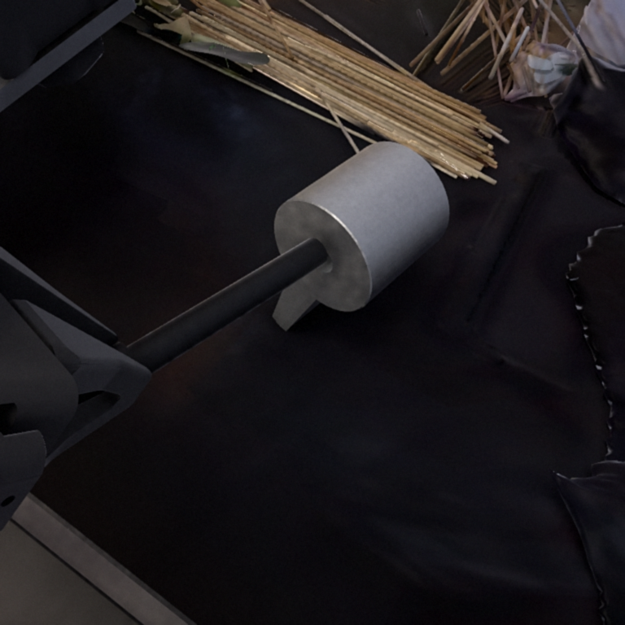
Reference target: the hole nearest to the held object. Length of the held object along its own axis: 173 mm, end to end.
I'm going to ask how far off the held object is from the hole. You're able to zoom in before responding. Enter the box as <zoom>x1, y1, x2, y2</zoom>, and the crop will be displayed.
<zoom>240, 170, 410, 340</zoom>
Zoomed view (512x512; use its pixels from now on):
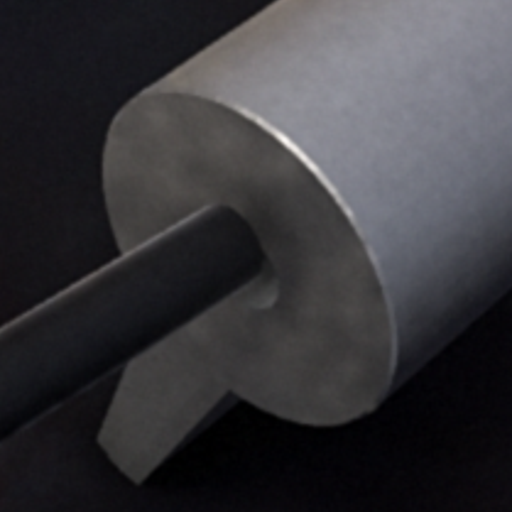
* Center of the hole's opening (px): (240, 265)
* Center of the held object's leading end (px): (230, 244)
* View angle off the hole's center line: 56.7°
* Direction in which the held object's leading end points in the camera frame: [0.69, -0.47, 0.55]
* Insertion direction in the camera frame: [0.67, -0.56, 0.49]
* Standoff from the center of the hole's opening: 5.7 mm
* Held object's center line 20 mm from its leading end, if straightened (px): (131, 320)
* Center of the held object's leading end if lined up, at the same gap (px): (214, 285)
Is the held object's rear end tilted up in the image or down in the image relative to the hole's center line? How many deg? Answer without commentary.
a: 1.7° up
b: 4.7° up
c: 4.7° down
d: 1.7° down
b
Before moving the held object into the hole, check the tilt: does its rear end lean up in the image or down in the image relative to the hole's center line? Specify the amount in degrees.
4.7° up
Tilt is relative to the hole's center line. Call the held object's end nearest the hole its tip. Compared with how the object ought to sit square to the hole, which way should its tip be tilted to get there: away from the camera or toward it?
Toward it
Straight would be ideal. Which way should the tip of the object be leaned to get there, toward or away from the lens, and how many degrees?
Toward the lens, 3.6°
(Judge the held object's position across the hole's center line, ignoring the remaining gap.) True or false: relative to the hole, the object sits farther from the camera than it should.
False
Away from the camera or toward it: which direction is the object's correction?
Away from the camera.
